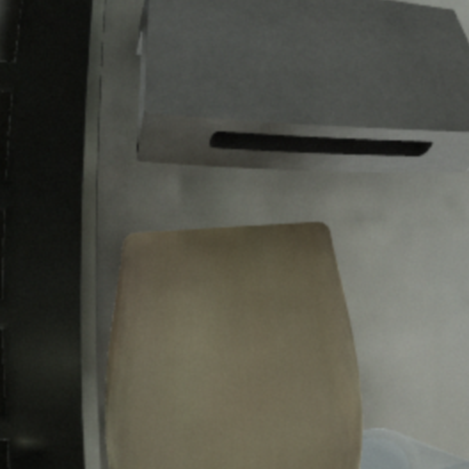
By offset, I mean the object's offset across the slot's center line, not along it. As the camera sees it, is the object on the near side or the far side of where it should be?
the far side
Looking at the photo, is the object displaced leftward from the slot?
Yes
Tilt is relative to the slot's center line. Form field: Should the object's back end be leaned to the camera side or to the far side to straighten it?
The back end should be leaned 12° to the far side.
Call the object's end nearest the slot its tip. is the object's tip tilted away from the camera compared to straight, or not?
yes
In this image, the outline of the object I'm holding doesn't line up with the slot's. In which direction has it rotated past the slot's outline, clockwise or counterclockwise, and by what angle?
Counterclockwise, 15°.
